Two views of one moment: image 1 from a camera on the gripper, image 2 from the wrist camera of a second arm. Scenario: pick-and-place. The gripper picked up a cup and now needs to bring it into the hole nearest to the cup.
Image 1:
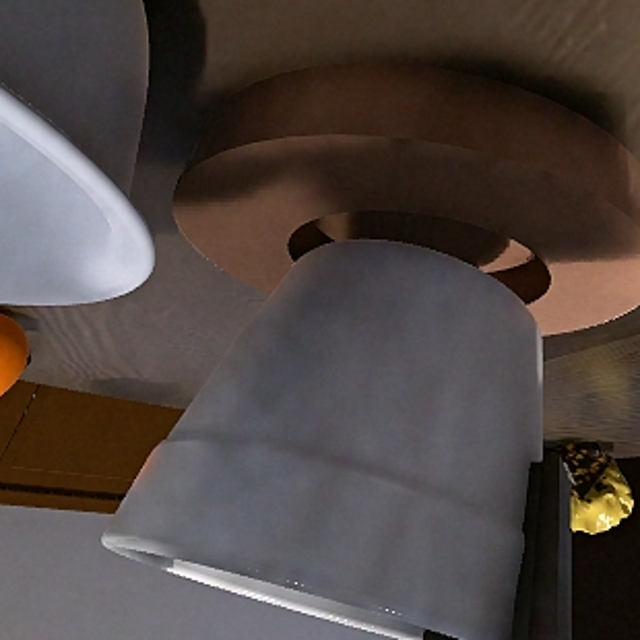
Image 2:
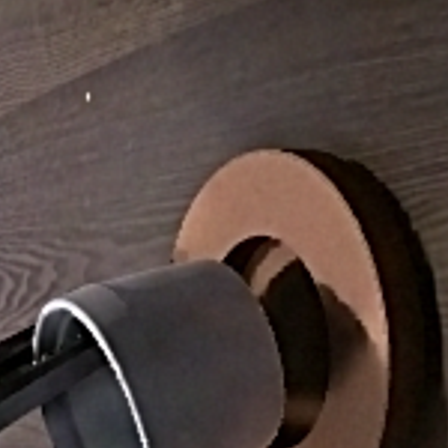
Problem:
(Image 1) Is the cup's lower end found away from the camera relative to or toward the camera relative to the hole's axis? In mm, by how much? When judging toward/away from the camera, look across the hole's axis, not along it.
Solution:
4 mm toward
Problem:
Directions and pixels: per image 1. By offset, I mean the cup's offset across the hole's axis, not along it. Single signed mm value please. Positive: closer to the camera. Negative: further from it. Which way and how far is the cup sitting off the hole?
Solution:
4
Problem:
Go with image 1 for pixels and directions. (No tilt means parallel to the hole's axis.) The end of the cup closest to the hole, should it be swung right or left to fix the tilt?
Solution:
It should be swung left.
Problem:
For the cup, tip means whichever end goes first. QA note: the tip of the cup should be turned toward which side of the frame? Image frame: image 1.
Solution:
Left
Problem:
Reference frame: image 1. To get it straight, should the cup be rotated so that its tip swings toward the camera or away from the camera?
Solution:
Toward the camera
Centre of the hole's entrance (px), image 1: [420, 272]
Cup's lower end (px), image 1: [416, 312]
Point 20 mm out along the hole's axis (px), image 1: [409, 340]
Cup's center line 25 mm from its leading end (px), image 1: [386, 402]
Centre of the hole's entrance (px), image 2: [263, 344]
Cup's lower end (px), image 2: [231, 353]
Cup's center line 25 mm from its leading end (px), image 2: [179, 380]
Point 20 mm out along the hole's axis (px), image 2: [224, 353]
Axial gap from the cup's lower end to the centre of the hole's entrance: 13 mm
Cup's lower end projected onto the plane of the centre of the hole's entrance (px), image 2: [256, 347]
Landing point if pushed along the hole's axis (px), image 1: [424, 267]
